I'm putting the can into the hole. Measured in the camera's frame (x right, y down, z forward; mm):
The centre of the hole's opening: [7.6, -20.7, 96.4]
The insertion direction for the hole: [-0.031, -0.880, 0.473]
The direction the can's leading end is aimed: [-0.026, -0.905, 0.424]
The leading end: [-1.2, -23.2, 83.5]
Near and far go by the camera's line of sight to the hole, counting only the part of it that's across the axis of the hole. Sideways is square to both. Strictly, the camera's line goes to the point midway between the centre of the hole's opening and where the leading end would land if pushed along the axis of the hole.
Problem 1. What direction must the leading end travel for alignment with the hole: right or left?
right
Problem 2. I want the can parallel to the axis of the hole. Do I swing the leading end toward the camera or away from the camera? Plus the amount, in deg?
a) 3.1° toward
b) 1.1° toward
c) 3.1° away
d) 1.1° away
c
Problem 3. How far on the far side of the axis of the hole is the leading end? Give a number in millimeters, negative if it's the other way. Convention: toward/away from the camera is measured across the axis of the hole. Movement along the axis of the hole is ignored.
-13.1
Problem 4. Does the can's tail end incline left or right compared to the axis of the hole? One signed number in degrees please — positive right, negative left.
-0.5
